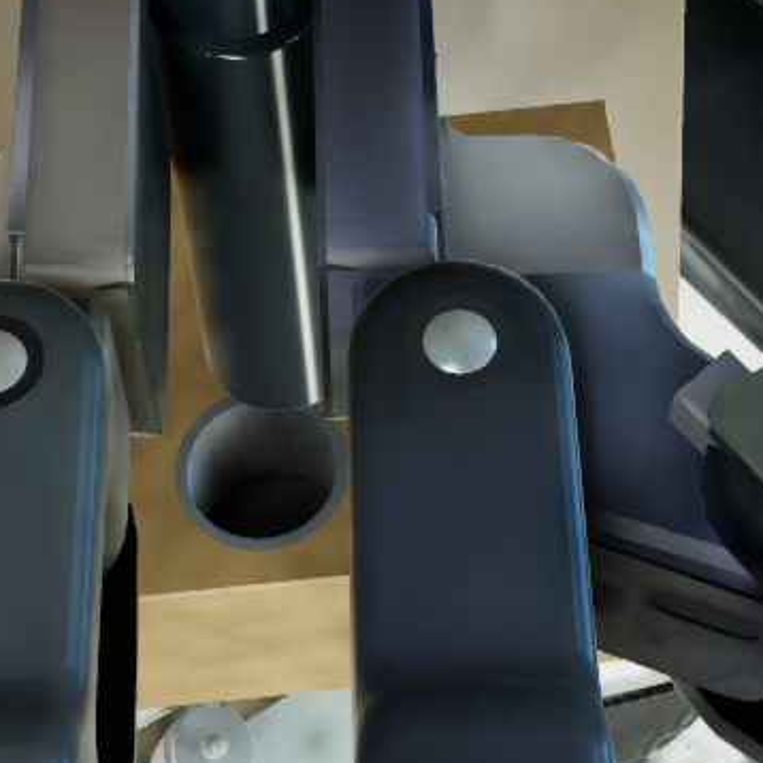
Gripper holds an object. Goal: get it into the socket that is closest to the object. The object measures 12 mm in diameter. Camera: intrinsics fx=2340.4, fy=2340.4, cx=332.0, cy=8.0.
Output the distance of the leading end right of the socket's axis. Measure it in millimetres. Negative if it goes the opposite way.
3.5
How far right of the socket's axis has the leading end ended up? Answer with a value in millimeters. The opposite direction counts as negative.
3.5
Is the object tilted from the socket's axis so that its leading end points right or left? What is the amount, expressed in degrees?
left, 1.1°
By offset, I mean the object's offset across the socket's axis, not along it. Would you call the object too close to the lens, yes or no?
Yes
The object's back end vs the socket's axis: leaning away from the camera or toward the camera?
away
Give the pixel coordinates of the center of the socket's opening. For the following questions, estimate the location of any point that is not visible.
(261, 468)
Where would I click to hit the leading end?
(282, 346)
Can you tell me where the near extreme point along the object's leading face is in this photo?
(294, 411)
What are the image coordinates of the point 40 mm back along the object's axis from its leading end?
(239, 10)
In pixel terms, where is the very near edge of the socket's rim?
(273, 537)
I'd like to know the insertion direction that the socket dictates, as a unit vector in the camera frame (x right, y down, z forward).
[0.06, 0.60, 0.80]
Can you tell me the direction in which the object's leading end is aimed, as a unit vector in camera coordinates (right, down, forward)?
[0.05, 0.65, 0.75]
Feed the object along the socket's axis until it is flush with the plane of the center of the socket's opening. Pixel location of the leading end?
(309, 514)
